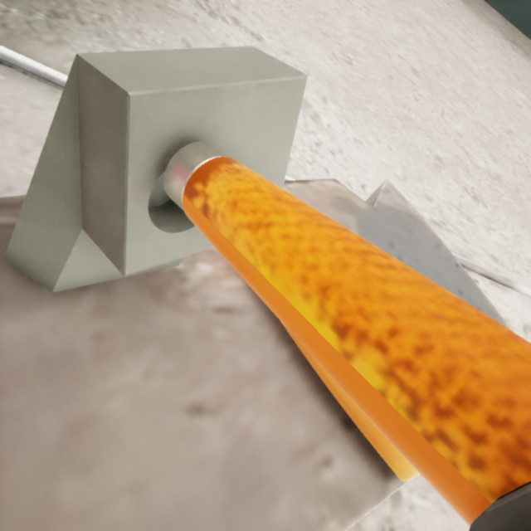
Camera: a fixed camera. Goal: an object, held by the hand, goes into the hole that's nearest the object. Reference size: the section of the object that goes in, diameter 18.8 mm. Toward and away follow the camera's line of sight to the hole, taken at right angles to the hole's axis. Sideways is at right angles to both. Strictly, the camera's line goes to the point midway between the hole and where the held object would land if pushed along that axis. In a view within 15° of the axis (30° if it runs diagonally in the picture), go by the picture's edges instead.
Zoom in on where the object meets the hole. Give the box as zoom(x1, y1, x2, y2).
zoom(60, 50, 370, 360)
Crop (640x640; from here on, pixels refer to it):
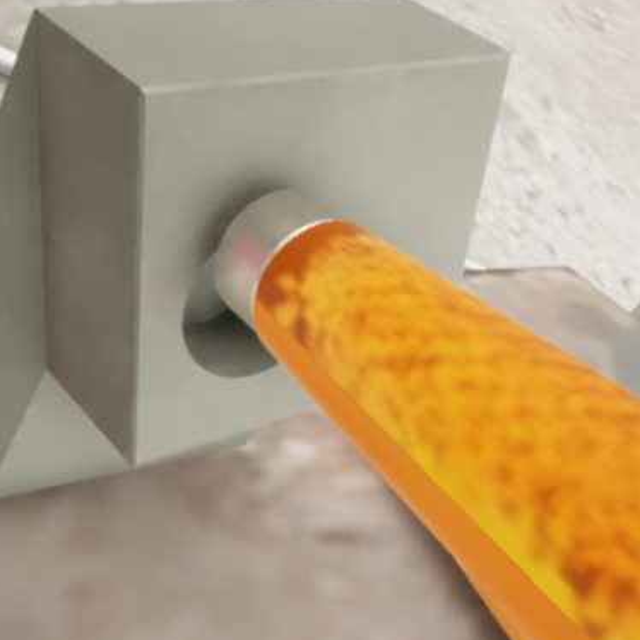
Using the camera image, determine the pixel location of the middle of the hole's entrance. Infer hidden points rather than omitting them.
[261, 301]
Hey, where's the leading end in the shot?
[269, 249]
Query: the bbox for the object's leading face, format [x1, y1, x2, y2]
[208, 184, 325, 309]
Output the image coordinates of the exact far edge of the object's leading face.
[306, 281]
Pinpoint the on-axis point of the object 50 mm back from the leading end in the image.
[536, 473]
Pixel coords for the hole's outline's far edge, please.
[307, 338]
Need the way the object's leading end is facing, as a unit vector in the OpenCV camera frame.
[-0.61, -0.55, 0.57]
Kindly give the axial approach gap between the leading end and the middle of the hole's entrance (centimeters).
0.32 cm
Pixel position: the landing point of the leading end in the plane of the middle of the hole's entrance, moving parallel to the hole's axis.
[254, 237]
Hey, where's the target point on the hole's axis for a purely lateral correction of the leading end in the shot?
[274, 313]
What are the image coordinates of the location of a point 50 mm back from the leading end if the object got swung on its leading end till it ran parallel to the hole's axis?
[546, 474]
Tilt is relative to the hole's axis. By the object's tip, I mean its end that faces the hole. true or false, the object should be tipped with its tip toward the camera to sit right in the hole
true
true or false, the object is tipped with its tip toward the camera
false
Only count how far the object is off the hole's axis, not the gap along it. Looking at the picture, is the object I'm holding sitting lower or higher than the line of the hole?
higher
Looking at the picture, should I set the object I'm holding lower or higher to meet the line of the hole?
lower
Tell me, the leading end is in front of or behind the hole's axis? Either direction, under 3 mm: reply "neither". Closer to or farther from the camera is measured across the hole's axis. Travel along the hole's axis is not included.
In front
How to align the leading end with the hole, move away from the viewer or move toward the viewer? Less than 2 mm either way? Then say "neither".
Away
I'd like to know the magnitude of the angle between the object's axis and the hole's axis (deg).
2°
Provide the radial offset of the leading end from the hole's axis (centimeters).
1.00 cm
